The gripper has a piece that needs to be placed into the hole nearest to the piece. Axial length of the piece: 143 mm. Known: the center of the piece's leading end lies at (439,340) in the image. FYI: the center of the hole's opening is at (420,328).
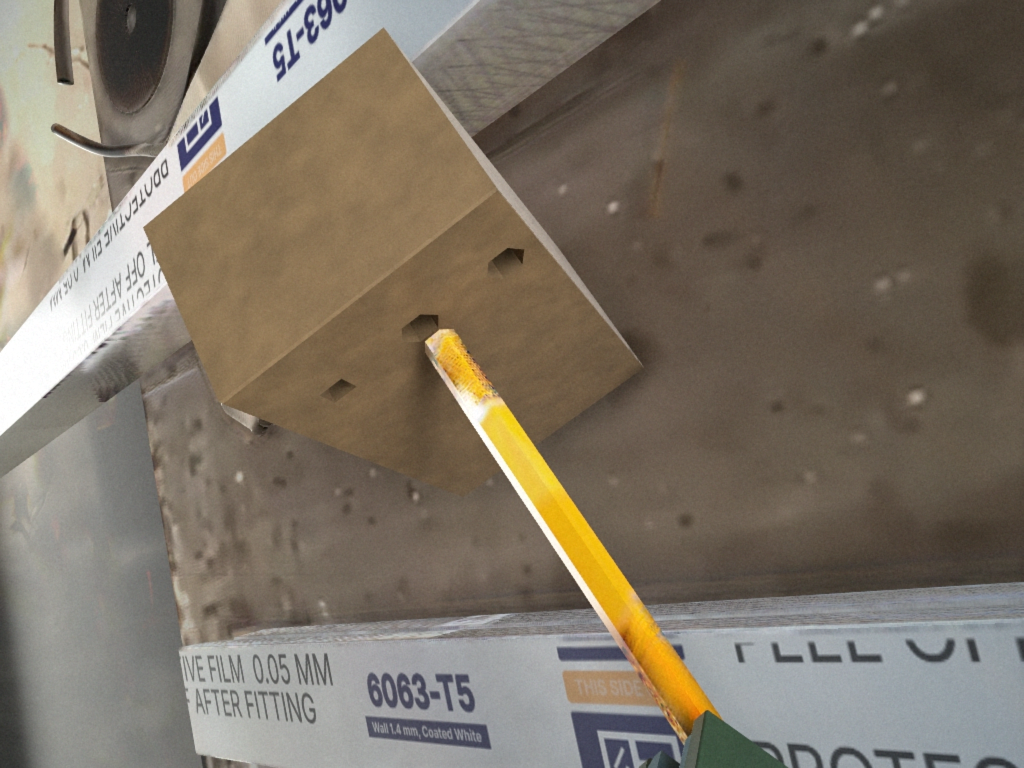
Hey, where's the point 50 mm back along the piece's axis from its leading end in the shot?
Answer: (562,524)
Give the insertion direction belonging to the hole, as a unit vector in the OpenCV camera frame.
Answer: [-0.48, -0.76, 0.43]
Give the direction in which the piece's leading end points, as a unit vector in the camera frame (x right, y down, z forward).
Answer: [-0.51, -0.73, 0.44]
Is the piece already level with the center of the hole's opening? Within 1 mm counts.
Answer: no
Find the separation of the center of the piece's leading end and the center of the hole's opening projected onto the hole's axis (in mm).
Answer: 3.4 mm
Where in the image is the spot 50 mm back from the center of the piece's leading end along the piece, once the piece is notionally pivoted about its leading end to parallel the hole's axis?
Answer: (553,531)
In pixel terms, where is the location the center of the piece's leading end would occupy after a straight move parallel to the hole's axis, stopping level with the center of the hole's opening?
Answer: (432,329)
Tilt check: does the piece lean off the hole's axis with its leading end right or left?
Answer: left
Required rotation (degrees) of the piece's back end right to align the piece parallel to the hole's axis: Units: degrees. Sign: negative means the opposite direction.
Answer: -2.6
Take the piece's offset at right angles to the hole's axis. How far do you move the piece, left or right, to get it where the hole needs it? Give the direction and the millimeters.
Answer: 2.2 mm left
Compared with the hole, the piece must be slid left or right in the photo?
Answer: Left
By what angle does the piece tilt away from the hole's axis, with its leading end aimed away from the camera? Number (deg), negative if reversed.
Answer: 0.8
